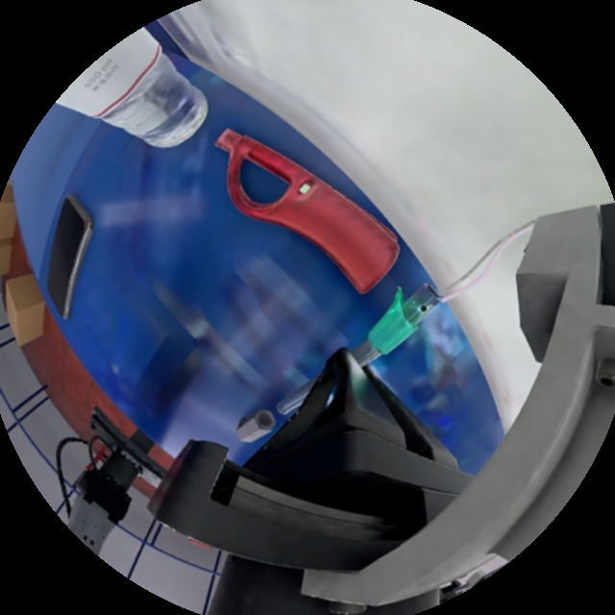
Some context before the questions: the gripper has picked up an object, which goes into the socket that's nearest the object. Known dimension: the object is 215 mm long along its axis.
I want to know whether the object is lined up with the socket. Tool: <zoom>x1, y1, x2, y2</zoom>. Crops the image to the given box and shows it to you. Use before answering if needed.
<zoom>230, 350, 330, 450</zoom>
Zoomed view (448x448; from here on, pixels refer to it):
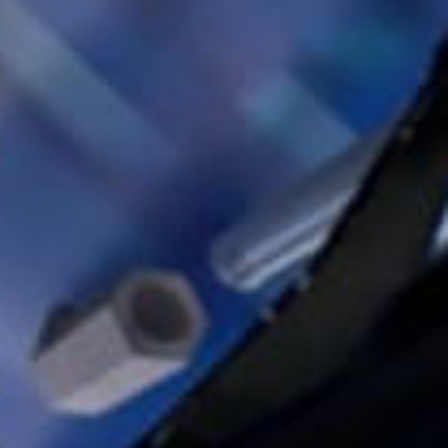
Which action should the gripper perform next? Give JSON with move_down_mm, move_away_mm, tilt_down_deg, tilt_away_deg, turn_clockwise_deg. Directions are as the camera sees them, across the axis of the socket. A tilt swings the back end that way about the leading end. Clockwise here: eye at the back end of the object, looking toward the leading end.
{"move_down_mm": -0.3, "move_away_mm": -4.6, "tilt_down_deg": -2, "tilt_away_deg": 2, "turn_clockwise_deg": 0}
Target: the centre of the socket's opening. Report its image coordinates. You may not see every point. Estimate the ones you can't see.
(159,314)
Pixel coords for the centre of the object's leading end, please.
(232,265)
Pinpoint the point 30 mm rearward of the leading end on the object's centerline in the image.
(328,202)
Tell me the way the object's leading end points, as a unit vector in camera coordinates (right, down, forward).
[-0.55, 0.63, 0.55]
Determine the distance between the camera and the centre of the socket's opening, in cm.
19.0 cm
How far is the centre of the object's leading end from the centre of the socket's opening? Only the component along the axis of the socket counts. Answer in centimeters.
2.1 cm
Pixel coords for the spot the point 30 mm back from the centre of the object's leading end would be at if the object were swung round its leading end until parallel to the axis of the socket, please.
(329,194)
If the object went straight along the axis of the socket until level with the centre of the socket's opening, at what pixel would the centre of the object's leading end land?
(177,304)
